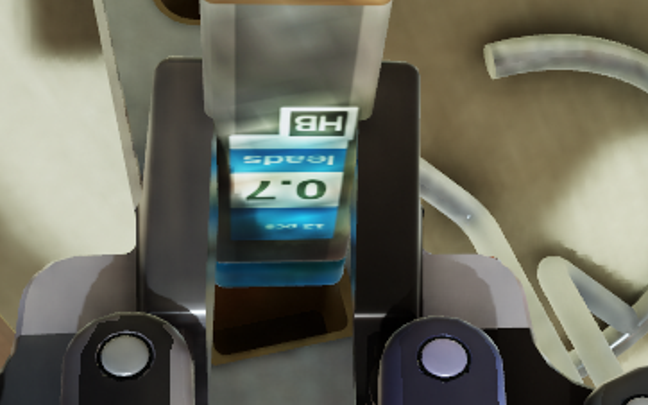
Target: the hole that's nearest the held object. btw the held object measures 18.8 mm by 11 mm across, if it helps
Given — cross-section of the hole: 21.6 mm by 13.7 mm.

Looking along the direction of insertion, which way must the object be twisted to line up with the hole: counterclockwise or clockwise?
counterclockwise

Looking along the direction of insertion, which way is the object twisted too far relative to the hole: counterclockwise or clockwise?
clockwise

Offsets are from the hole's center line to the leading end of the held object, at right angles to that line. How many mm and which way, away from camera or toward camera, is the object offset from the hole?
1.6 mm toward the camera.

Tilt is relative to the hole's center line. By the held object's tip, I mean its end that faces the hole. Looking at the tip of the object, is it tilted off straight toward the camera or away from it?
Away

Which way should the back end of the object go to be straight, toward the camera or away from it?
Away from the camera, by 1.8°.

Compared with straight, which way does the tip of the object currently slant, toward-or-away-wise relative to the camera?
Away from the camera

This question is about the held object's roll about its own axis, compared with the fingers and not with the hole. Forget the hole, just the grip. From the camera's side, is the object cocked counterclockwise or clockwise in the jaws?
counterclockwise

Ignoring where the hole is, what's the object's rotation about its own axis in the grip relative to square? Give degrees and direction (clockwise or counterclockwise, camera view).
2.1° counterclockwise
